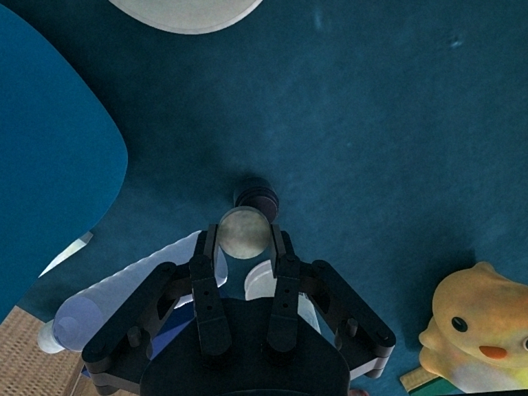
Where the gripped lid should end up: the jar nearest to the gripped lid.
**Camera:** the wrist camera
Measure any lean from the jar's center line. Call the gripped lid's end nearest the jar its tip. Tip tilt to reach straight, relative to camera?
12° toward the camera.
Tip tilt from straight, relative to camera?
12° away from the camera.
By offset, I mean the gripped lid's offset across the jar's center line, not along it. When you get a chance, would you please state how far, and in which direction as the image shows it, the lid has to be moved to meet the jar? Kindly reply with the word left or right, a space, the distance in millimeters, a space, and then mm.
right 15.1 mm
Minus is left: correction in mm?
15.1 mm
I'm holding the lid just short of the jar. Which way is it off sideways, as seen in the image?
Left.
